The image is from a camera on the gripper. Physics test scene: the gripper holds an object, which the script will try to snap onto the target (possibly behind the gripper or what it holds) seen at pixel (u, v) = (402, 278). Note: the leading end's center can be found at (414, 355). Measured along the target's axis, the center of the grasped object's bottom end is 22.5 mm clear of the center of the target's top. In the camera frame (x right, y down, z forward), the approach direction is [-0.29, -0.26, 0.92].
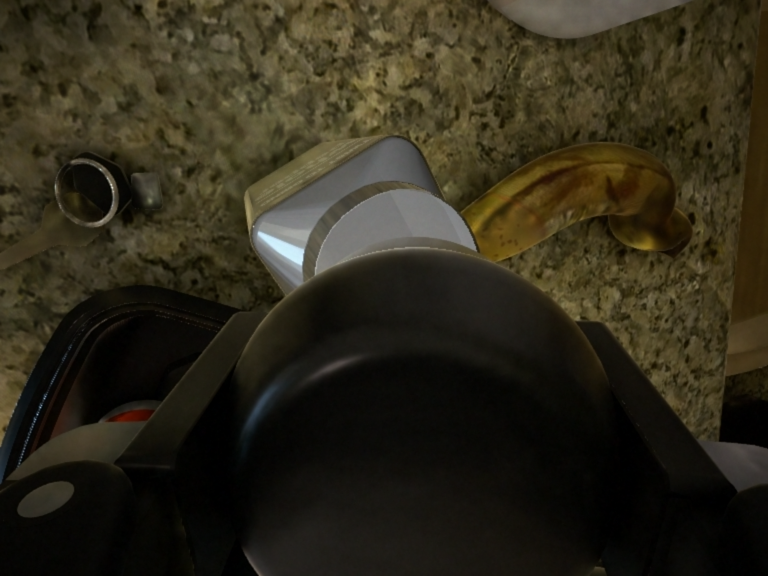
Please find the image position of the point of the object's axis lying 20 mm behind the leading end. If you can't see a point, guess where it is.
(414, 408)
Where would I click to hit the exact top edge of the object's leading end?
(416, 235)
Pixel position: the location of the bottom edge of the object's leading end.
(412, 458)
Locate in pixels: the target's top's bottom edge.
(401, 360)
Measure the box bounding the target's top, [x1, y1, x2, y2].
[313, 188, 481, 360]
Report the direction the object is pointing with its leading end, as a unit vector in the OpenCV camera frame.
[0.06, -0.28, 0.96]
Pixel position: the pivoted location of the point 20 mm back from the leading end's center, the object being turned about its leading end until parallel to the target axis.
(458, 405)
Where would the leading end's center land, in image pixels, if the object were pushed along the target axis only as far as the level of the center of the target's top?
(381, 318)
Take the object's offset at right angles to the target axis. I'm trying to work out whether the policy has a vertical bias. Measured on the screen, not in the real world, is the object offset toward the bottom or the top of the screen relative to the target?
Bottom
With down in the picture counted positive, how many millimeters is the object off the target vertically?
9.4 mm
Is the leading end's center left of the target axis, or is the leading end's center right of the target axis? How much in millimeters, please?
5.1 mm left
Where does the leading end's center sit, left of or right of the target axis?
Left
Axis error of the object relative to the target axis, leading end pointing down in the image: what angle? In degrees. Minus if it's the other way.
0
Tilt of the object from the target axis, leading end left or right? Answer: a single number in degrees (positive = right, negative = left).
20
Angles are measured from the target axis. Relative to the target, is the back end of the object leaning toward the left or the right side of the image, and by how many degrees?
Toward the left side, 20 degrees
